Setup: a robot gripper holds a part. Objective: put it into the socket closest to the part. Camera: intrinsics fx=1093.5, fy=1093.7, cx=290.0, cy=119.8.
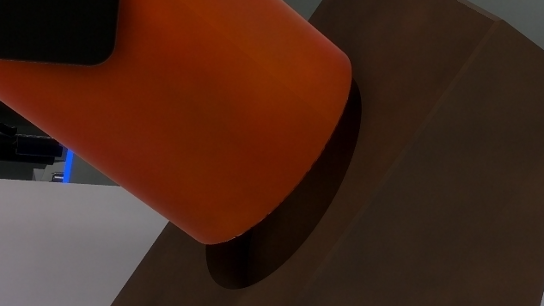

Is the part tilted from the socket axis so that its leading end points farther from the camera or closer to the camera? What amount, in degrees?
closer, 2 degrees
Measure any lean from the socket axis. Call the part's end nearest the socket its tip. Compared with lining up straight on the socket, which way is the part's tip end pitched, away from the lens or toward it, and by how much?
Toward the lens, 2°
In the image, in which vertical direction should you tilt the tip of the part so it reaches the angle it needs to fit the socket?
Up
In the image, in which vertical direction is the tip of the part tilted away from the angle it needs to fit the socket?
Down
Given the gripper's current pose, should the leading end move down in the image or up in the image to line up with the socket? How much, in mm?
down, 4.1 mm
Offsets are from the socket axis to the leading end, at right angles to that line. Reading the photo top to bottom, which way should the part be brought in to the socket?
Toward the bottom
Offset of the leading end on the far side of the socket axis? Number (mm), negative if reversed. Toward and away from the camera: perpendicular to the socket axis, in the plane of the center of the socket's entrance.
1.7
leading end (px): [269, 145]
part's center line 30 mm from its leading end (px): [147, 50]
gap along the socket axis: 4.3 mm
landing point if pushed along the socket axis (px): [287, 155]
